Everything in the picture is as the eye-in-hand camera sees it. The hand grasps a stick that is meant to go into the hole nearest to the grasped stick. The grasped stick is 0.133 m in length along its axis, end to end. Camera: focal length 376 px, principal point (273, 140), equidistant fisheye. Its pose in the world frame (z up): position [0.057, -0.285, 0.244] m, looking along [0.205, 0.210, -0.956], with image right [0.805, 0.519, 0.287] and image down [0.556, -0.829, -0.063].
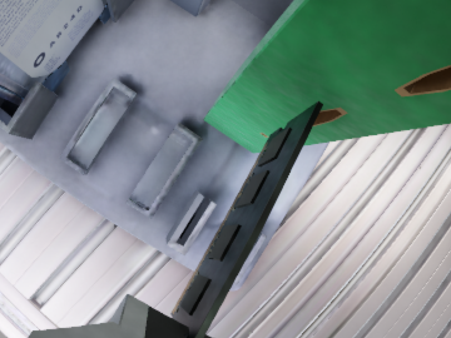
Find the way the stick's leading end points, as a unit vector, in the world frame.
[-0.01, 0.97, -0.23]

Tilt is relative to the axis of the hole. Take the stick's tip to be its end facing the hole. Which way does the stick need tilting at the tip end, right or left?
Right

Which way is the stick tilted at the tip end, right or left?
Left

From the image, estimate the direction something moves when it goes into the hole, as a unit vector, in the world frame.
[0.00, 1.00, 0.00]

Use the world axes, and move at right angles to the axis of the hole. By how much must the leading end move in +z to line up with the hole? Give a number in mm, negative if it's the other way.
-10

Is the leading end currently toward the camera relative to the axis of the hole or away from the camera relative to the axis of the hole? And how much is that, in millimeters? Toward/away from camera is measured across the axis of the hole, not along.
12 mm toward

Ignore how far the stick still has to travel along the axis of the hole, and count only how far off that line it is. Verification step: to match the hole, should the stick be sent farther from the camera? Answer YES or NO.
YES

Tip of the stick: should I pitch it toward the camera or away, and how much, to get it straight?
Toward, 13°

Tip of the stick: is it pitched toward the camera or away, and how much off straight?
Away, 13°
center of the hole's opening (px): (316, 118)
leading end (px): (293, 120)
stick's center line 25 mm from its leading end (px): (252, 198)
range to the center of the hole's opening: 11.8 cm
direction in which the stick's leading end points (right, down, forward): [0.44, -0.80, 0.42]
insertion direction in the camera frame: [0.52, -0.83, 0.21]
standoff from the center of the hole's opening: 8 mm
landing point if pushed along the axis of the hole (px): (307, 97)
